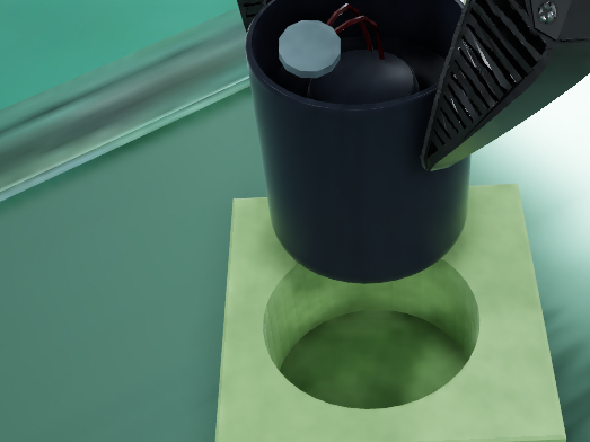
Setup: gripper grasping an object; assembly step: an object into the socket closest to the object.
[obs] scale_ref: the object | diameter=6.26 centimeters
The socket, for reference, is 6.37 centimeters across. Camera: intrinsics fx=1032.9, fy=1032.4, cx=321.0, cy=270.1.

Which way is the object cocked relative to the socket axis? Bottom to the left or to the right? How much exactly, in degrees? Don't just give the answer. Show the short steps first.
Bottom at [368, 212]
50 mm back along its center line: [362, 88]
If it were straight, that would be at [362, 88]
The difference has a component of 0.9 px to the right
At about 3.53 px/mm, that's 0.9 / 3.53 = 0.3 mm
Its rear end leans asin(0.3 / 50) = 0° that way
Final answer: 0 degrees
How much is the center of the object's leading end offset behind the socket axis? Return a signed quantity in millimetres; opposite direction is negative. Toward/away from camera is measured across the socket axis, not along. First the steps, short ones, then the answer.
Bottom at [368, 212], socket at [370, 318]
Gap along the axis ≈ 2.8 mm
Pushed straight in, it lands at [369, 218]
Its miss has a component of 100.0 px away from the viewer
Scale that way ≈ 2.41 px/mm
Offset = 100.0 / 2.41 = 41.5 mm
Final answer: +41.5
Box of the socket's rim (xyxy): [262, 240, 479, 408]
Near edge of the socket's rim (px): [375, 409]
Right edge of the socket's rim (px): [479, 312]
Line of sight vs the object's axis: 44 degrees
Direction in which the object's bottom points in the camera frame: [0.07, 0.66, 0.75]
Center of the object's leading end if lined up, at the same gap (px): [370, 312]
